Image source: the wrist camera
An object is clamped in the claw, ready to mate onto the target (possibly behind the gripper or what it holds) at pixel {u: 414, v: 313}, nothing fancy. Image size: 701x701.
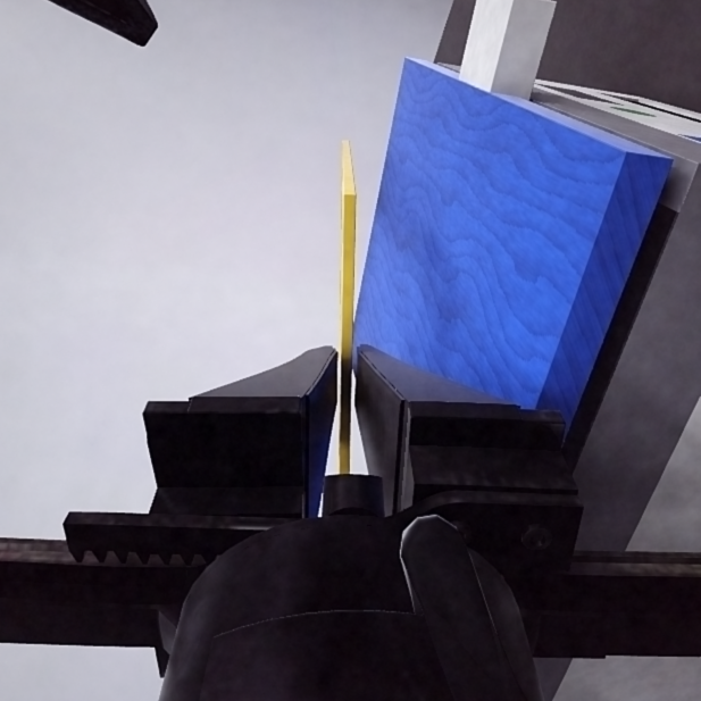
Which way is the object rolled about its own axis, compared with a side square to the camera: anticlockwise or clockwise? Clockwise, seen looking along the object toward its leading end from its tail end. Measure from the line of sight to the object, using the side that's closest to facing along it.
Clockwise

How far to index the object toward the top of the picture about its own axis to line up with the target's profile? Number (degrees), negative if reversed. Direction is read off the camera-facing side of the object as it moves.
-5.3

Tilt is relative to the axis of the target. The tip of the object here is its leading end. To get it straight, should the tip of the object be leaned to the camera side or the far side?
Lean it 10.1° to the far side.

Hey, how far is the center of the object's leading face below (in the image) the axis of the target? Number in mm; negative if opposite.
-2.0

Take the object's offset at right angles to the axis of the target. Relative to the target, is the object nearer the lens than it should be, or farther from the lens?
Farther

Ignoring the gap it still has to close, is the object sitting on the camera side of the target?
No
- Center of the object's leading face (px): (348, 301)
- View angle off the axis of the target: 73.1°
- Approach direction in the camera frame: [0.98, 0.09, 0.18]
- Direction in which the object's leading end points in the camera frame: [1.00, 0.01, 0.00]
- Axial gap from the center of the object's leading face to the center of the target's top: 17.6 mm
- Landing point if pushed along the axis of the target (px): (393, 306)
